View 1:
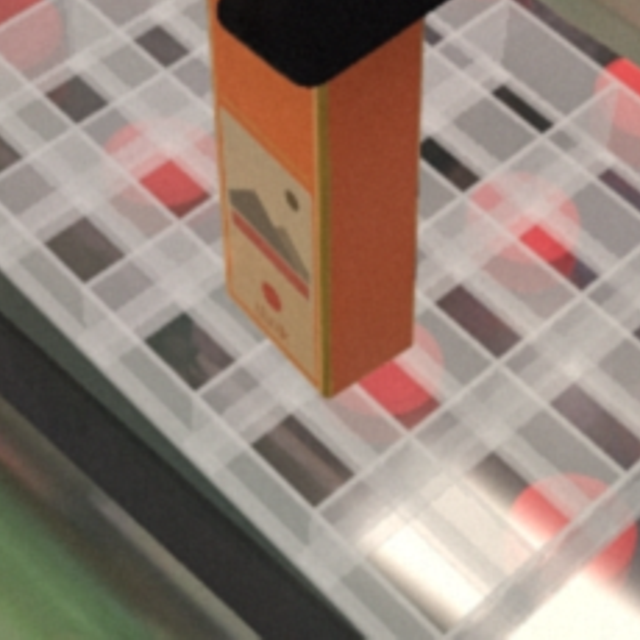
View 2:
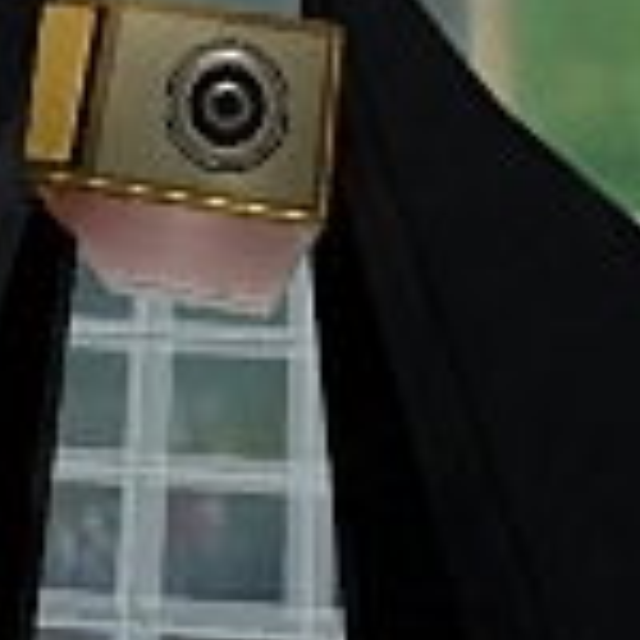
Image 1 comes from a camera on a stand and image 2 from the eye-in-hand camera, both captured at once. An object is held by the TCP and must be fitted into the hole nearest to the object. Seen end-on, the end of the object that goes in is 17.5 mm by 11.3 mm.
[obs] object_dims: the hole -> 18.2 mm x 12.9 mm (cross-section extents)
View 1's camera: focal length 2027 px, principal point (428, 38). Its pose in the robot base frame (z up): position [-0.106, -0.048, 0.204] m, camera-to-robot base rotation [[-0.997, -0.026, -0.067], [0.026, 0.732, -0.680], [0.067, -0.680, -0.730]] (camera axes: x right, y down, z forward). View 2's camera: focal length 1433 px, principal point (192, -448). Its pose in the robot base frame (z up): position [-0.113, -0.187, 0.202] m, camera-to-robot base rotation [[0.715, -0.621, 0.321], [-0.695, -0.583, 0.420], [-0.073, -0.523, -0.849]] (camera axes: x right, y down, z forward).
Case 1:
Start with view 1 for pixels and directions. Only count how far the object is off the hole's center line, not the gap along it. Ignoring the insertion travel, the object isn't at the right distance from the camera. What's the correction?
Move it farther from the camera.
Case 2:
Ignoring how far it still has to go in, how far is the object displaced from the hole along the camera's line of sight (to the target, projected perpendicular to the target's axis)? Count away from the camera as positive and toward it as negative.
-1.6 mm
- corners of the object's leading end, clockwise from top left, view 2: (124, 176), (284, 201), (272, 318), (106, 291)
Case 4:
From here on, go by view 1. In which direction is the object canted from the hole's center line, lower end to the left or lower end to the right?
right
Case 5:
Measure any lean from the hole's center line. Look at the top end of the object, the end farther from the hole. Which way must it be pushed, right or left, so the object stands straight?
Right
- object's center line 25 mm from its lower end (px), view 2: (194, 217)
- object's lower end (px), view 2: (196, 245)
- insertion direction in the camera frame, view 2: [0.07, 0.52, 0.85]
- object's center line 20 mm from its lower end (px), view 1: (316, 188)
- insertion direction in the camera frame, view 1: [-0.07, 0.68, 0.73]
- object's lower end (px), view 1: (319, 320)
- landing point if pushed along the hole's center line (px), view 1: (314, 427)
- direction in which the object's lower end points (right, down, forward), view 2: [0.01, 0.52, 0.86]
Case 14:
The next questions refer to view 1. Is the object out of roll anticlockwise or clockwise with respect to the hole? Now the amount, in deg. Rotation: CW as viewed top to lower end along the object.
6° clockwise
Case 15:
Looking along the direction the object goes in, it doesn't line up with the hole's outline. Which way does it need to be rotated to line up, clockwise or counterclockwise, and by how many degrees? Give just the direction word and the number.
counterclockwise 6
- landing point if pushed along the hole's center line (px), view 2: (208, 264)
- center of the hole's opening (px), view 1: (302, 414)
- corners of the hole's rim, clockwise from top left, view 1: (201, 397), (289, 330), (403, 432), (316, 505)
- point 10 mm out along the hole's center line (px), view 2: (221, 258)
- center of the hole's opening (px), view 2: (226, 267)
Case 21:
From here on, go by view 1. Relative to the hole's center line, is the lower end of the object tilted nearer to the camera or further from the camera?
nearer
